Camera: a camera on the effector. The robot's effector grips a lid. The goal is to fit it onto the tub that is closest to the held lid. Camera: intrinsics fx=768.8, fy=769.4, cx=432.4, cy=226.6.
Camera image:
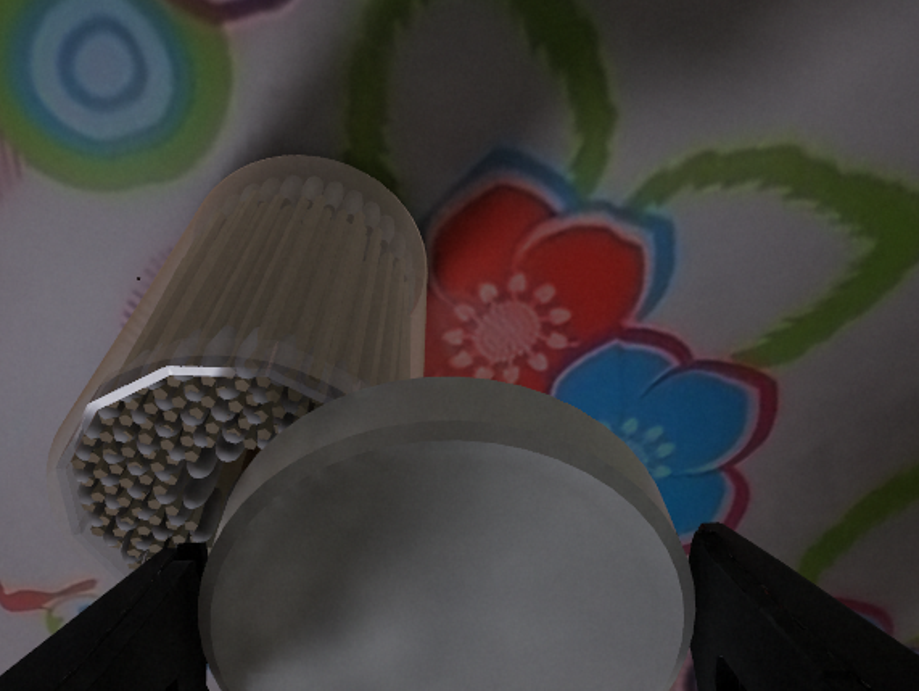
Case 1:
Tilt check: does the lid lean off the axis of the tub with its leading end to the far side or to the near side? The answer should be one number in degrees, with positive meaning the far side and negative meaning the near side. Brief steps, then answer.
If it were straight, the lid would be seen about 50° from end-on
It's seen about 45° from end-on
Its back end leans 50 - 45 = 5° to the near side, so its leading end points to the far side
Answer: 5
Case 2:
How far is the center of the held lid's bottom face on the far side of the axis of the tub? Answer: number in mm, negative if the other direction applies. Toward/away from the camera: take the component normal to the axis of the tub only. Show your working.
Leading end at [446, 572], tub at [234, 507]
Gap along the axis ≈ 16.6 mm
Pushed straight on, it lands at [445, 472]
Its miss has a component of 62.3 px to the near side
Scale that way ≈ 5.23 px/mm
Offset = 62.3 / 5.23 = 11.9 mm
Answer: -11.9
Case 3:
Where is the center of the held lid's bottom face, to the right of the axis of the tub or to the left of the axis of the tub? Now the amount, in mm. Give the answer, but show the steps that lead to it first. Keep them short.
Leading end at [446, 572], tub at [234, 507]
Gap along the axis ≈ 16.6 mm
Pushed straight on, it lands at [445, 472]
Its miss has a component of 203.6 px right
Scale that way ≈ 7.04 px/mm
Offset = 203.6 / 7.04 = 28.9 mm
Answer: right, 28.9 mm
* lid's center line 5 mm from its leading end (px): [448, 606]
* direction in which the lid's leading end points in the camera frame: [-0.02, -0.36, 0.93]
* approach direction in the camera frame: [0.01, -0.44, 0.90]
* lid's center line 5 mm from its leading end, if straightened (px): [447, 609]
